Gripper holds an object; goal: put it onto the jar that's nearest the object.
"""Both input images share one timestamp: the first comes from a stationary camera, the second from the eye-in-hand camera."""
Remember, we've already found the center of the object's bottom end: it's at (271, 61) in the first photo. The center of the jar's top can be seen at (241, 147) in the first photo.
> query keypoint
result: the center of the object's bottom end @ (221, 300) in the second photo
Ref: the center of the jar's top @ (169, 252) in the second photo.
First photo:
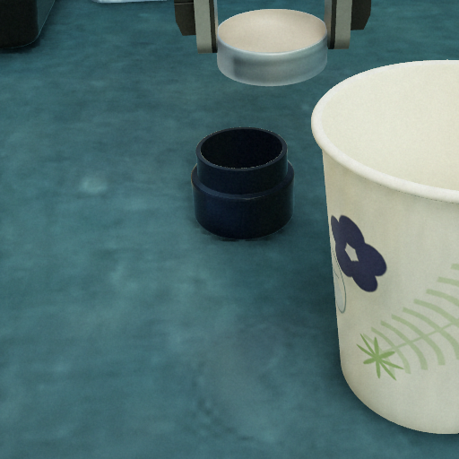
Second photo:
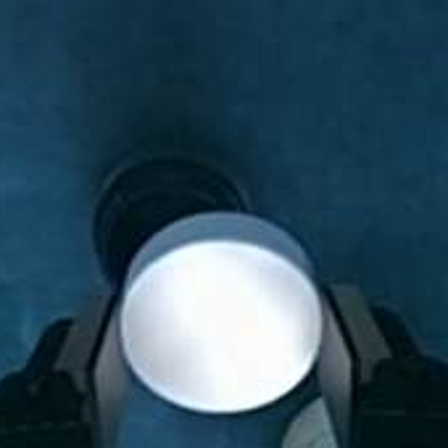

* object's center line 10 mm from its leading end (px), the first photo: (271, 35)
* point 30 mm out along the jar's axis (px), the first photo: (238, 75)
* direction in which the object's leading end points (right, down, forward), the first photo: [0.05, 0.78, 0.63]
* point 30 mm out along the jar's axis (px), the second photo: (162, 306)
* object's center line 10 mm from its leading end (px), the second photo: (221, 326)
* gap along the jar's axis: 0.034 m
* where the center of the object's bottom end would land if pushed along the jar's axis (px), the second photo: (219, 240)
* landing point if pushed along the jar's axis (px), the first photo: (272, 142)
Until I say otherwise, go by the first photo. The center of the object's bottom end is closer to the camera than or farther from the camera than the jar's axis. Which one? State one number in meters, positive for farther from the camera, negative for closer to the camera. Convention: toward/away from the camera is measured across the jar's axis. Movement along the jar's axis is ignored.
0.003
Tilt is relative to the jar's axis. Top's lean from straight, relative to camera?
4° toward the camera.
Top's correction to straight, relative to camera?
4° away from the camera.
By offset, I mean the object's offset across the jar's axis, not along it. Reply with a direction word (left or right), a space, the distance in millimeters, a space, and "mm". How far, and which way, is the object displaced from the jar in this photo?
right 12 mm
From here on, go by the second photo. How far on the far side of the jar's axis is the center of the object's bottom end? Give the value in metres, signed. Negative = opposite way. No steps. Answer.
-0.004
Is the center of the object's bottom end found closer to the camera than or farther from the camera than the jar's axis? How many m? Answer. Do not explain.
0.004 m closer
